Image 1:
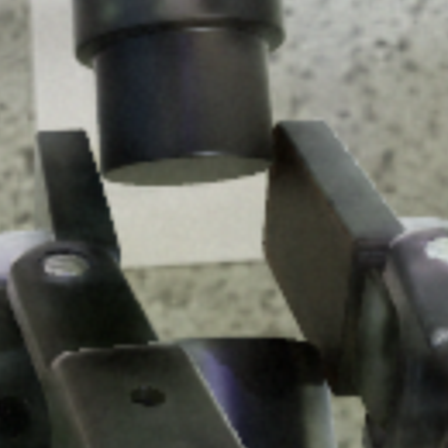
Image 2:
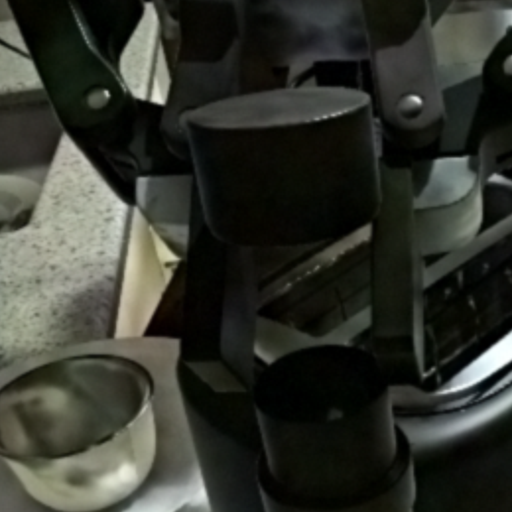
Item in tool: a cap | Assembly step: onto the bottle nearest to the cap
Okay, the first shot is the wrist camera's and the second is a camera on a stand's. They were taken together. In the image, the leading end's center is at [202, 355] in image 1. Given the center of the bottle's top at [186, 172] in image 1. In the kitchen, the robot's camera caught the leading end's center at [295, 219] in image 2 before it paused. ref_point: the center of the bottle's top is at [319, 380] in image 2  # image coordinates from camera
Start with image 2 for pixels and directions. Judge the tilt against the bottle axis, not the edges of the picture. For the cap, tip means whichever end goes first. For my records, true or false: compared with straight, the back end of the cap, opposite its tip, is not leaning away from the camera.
False

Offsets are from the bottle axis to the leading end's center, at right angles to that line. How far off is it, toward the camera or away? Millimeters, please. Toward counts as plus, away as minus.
-12.0 mm

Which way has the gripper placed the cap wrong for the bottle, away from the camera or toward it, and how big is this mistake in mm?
Away from the camera, 12.0 mm.

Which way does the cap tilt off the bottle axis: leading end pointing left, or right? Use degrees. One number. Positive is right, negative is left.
-1
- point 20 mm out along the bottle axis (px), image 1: [197, 313]
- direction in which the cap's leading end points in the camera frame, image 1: [-0.02, -0.96, 0.29]
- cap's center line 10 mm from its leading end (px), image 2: [286, 161]
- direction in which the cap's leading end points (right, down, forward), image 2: [0.09, 0.85, 0.51]
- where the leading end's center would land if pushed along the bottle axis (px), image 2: [317, 344]
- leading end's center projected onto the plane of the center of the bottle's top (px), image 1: [188, 156]

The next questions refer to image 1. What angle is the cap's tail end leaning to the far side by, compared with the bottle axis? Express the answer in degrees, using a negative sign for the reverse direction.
-7
